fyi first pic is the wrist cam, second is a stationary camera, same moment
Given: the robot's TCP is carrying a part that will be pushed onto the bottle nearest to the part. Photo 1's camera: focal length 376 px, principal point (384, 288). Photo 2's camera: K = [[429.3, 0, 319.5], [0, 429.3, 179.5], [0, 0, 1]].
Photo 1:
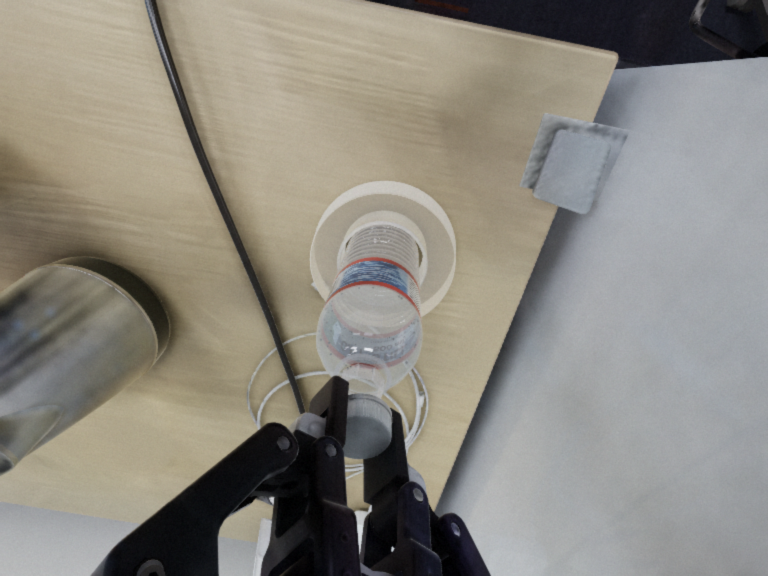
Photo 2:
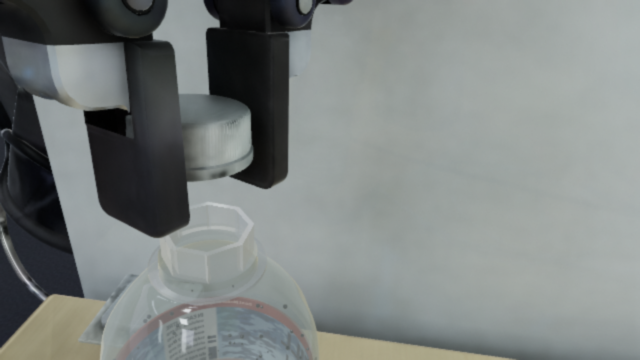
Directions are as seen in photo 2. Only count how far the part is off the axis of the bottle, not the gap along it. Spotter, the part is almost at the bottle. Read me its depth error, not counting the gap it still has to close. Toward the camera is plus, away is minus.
-2.9 mm
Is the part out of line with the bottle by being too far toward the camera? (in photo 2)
No
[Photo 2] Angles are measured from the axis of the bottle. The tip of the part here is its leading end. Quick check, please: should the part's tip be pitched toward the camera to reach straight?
No
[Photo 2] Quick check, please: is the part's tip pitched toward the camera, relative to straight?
Yes
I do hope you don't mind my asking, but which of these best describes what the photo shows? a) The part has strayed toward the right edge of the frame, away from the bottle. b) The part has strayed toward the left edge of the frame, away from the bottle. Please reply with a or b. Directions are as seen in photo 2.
b
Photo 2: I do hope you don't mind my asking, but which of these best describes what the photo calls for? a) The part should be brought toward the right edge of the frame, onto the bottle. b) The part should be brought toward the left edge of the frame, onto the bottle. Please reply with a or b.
a
